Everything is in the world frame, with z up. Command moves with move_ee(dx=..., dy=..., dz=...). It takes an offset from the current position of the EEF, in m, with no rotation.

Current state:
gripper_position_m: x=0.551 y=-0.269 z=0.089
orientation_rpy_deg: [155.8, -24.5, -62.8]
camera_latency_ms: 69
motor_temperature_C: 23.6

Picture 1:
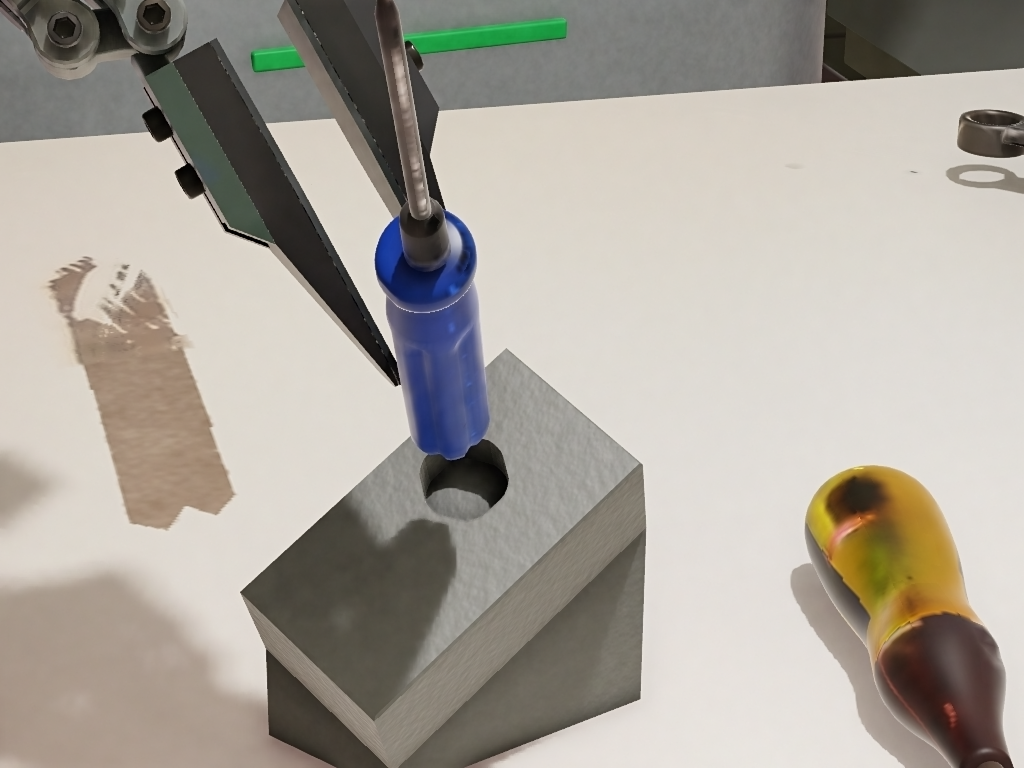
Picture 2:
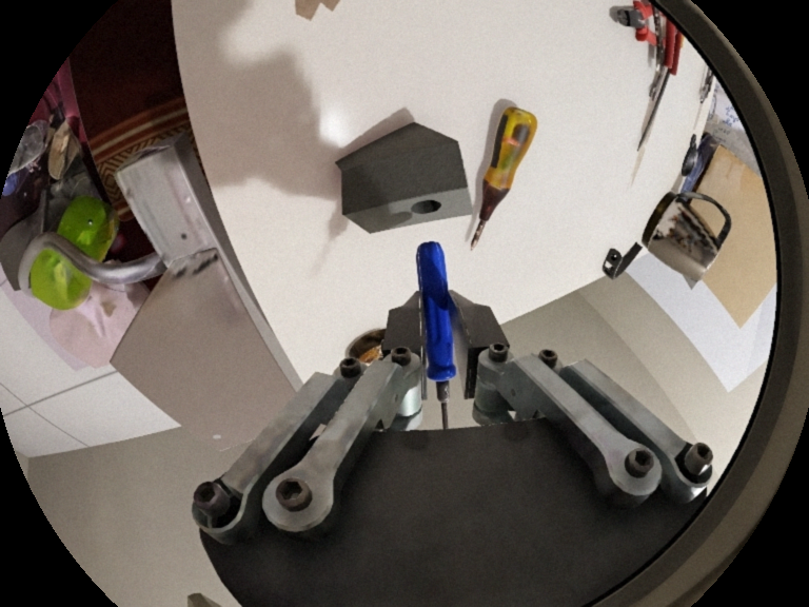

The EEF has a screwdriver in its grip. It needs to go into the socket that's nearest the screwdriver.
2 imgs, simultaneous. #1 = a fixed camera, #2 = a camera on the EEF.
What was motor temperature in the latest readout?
23.6 C
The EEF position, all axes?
x=0.551 y=-0.269 z=0.089
